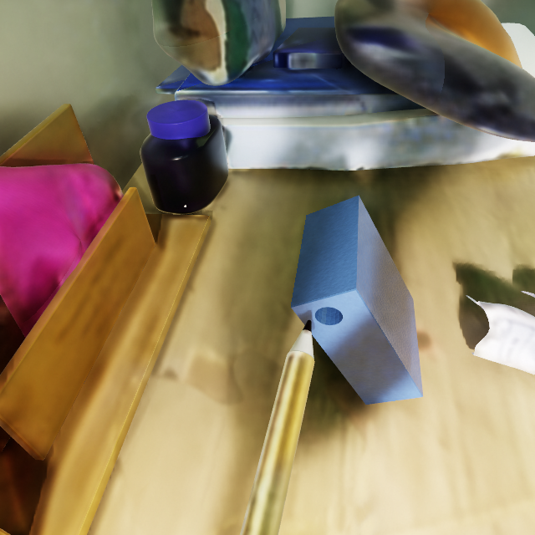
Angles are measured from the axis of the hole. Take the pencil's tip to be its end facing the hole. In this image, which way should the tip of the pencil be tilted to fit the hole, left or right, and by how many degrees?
Left, 5 degrees
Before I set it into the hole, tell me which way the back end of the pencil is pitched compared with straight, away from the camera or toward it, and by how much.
Away from the camera by 5°
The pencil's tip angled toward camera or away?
toward
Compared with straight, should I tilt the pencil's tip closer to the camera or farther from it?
Farther from the camera.
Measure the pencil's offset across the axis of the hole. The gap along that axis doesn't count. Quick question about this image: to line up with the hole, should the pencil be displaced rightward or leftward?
It should be displaced rightward.
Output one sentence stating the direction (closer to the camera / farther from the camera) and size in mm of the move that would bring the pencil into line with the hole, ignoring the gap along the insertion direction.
Move it 5 mm farther from the camera.
